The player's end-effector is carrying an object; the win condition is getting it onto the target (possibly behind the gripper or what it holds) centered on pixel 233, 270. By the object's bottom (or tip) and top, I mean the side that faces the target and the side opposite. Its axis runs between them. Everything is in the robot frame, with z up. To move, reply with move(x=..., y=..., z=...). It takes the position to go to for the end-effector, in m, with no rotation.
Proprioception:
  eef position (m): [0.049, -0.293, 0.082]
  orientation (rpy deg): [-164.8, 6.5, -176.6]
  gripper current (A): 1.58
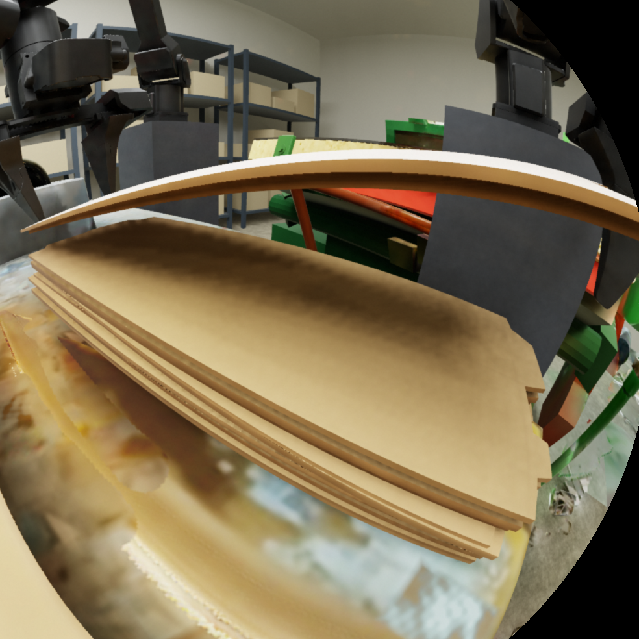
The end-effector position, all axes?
[0.049, -0.293, 0.082]
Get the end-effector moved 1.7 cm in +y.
move(x=0.049, y=-0.276, z=0.082)
